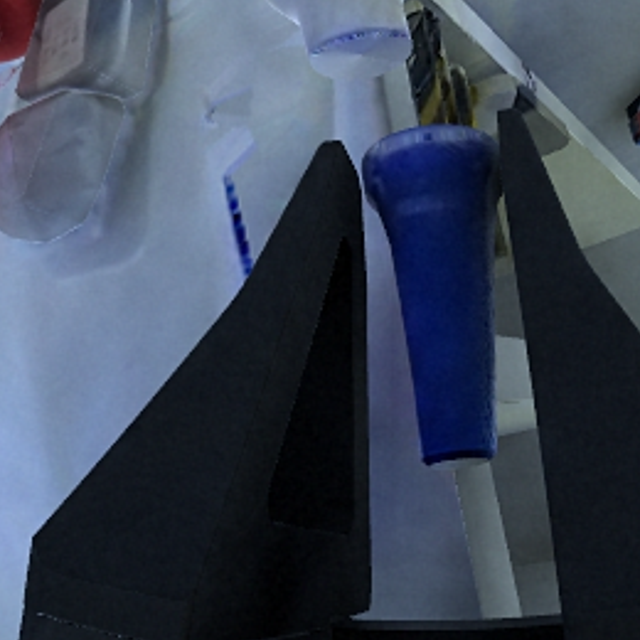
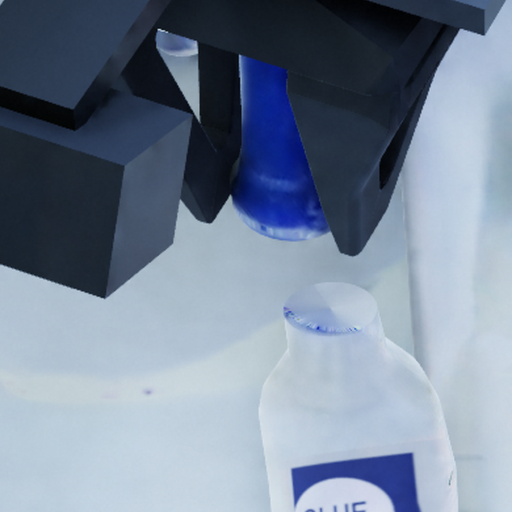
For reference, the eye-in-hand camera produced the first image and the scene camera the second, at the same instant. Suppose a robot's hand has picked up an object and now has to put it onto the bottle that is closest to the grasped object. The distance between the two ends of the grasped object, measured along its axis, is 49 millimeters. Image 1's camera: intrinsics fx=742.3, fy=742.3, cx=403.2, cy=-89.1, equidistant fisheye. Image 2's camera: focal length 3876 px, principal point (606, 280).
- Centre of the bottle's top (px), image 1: (360, 55)
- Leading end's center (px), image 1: (432, 160)
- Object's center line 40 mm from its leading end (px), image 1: (458, 401)
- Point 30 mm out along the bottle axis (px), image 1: (386, 220)
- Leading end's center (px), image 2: (292, 199)
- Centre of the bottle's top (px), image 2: (330, 308)
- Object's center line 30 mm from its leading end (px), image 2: (277, 84)
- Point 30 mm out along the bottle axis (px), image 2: (319, 177)
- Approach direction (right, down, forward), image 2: [0.02, 0.80, 0.60]
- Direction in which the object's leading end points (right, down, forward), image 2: [0.03, 0.67, 0.74]
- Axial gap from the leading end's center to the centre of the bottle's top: 20.2 mm
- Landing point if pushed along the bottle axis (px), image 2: (300, 287)
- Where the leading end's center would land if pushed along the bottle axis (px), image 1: (411, 56)
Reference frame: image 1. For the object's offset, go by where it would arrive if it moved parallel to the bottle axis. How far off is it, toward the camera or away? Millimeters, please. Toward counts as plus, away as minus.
-3.2 mm
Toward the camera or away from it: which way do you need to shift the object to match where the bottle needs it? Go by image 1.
Toward
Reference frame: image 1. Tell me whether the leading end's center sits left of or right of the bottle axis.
Right
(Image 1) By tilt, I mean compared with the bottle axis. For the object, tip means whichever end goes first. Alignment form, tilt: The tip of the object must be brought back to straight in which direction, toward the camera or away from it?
The tip must be brought back 10° toward the camera.
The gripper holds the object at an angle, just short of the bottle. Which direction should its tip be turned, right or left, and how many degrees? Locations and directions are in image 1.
Left, 4 degrees
